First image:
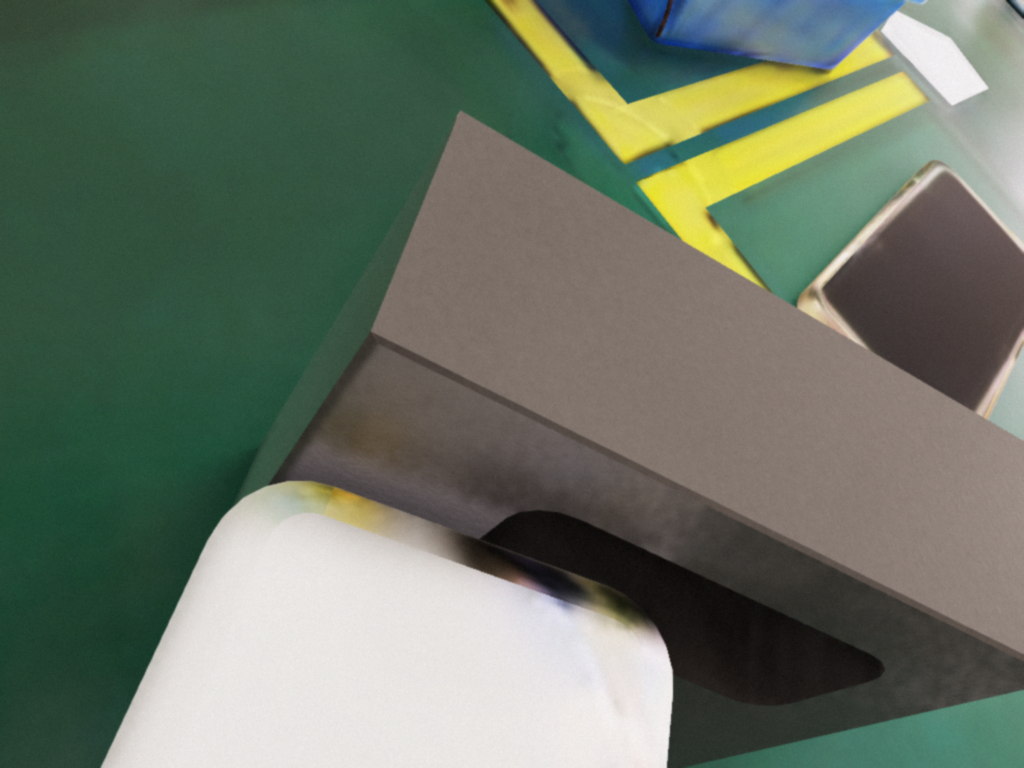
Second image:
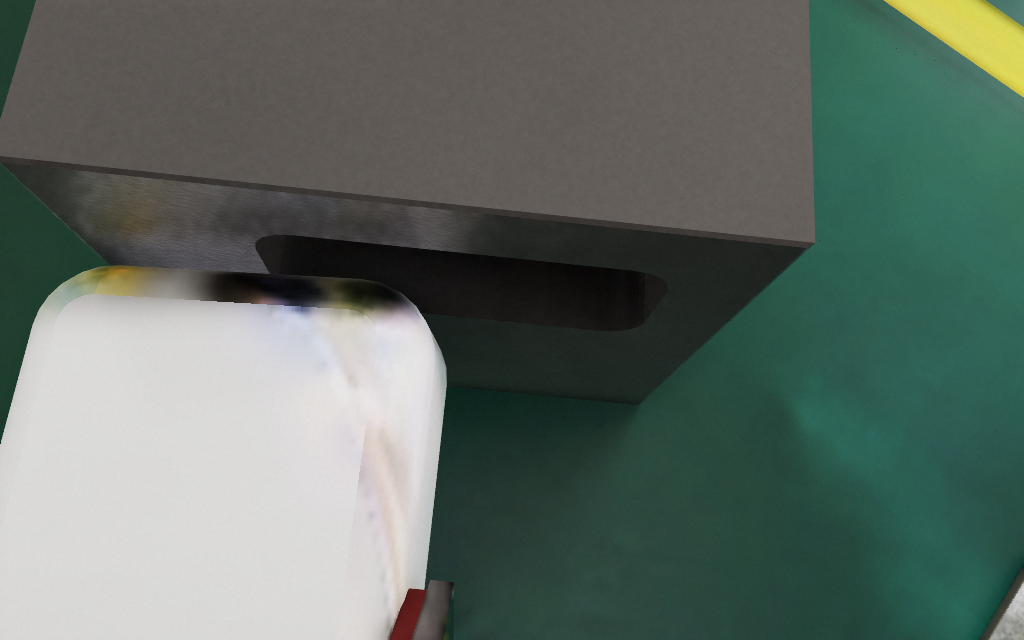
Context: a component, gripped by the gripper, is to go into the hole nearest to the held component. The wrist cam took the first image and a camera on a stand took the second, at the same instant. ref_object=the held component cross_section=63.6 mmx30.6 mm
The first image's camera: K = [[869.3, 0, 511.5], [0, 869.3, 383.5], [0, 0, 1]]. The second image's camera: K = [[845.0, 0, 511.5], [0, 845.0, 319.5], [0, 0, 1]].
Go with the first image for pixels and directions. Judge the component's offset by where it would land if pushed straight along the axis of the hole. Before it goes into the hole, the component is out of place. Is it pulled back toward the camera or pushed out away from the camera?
Pulled back
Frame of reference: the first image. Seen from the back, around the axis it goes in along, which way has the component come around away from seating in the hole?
Counterclockwise
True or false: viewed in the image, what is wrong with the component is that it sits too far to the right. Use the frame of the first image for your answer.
False
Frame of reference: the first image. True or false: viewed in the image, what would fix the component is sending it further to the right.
True
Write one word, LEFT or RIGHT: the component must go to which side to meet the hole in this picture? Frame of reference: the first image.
RIGHT
